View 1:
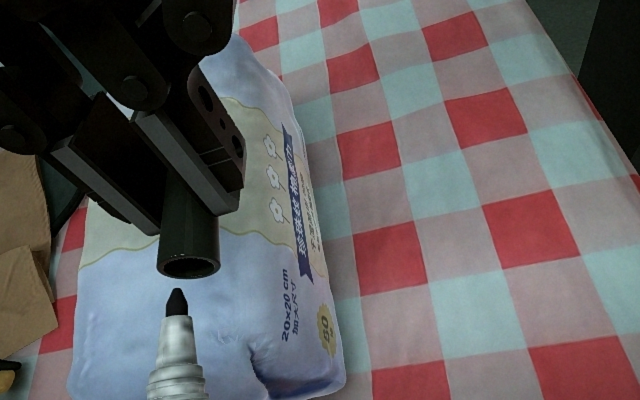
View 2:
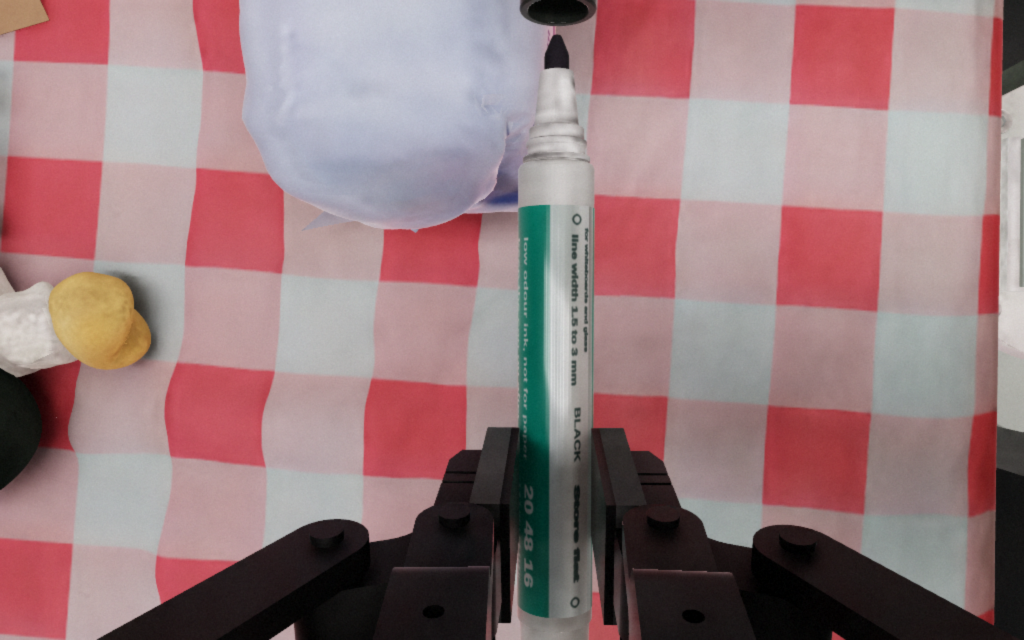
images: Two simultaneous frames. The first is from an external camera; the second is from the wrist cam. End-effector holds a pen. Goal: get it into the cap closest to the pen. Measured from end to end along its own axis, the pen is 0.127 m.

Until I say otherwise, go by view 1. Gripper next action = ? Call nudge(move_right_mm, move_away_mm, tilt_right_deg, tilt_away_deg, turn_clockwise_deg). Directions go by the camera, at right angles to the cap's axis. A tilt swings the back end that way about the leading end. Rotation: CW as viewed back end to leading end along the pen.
nudge(2.8, 3.7, -2, -1, 0)
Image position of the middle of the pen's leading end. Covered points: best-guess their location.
x=176, y=288
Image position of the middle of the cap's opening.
x=189, y=268
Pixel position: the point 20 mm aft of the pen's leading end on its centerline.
x=176, y=374
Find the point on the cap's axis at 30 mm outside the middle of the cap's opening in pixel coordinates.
x=185, y=391
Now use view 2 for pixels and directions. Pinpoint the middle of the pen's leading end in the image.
x=556, y=35
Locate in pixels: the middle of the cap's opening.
x=558, y=11
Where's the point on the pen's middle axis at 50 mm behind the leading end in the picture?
x=556, y=279
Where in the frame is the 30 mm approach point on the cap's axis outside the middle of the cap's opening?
x=555, y=153
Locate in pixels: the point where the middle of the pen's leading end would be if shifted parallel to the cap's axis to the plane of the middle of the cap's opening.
x=557, y=2
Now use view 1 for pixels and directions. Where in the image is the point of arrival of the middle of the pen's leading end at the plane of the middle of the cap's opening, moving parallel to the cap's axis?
x=178, y=262
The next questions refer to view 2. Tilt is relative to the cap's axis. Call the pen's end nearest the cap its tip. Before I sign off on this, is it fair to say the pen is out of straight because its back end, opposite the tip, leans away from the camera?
Yes
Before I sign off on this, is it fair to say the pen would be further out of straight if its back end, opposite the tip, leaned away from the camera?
Yes
